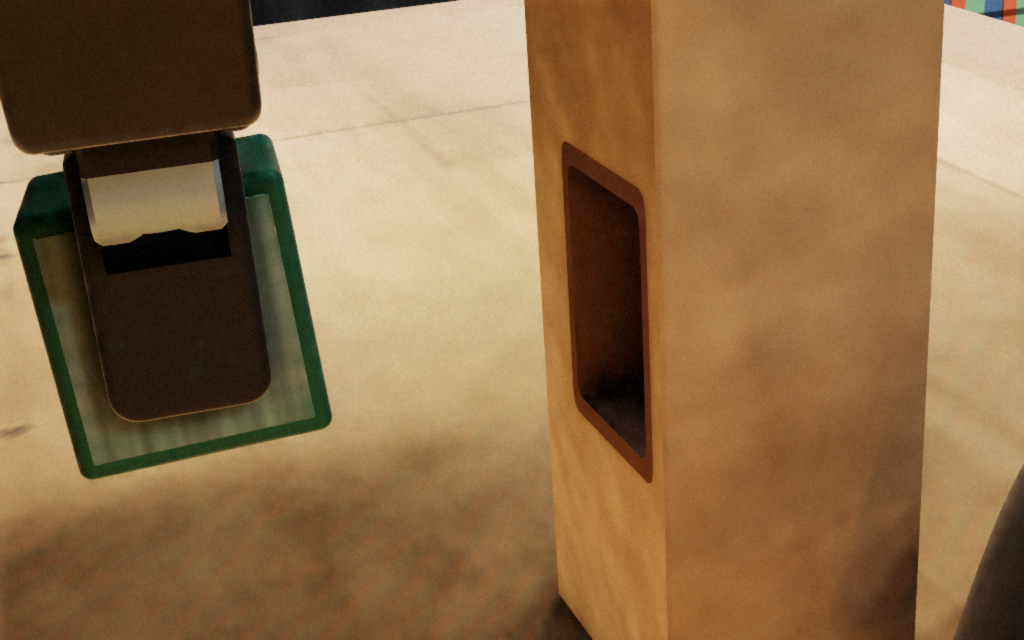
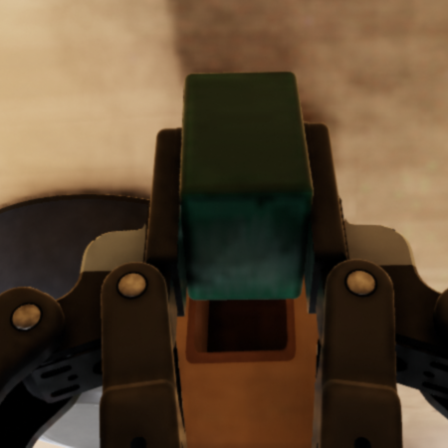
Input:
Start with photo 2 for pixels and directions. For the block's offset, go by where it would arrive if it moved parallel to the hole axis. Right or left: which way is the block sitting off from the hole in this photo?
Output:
right
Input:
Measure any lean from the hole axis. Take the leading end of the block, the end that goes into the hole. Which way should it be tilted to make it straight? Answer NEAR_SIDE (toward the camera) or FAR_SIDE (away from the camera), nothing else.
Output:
FAR_SIDE
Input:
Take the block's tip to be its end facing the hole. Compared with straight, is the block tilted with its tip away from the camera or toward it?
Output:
It's tilted with its tip toward the camera.
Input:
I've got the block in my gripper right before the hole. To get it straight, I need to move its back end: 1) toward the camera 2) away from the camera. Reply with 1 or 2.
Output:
1
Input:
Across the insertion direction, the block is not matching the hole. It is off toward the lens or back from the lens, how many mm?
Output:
Toward the lens, 13 mm.
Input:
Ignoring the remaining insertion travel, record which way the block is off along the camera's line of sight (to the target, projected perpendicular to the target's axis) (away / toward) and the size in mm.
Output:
Toward, 13 mm
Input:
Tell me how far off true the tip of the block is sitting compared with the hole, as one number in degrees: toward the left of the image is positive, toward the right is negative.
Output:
8°
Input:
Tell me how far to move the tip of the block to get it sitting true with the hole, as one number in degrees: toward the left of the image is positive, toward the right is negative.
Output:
-8°
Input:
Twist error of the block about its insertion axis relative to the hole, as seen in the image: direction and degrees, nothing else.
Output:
counterclockwise 3°
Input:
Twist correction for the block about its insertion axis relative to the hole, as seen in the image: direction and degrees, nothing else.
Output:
clockwise 3°
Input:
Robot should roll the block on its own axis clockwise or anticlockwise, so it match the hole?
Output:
clockwise
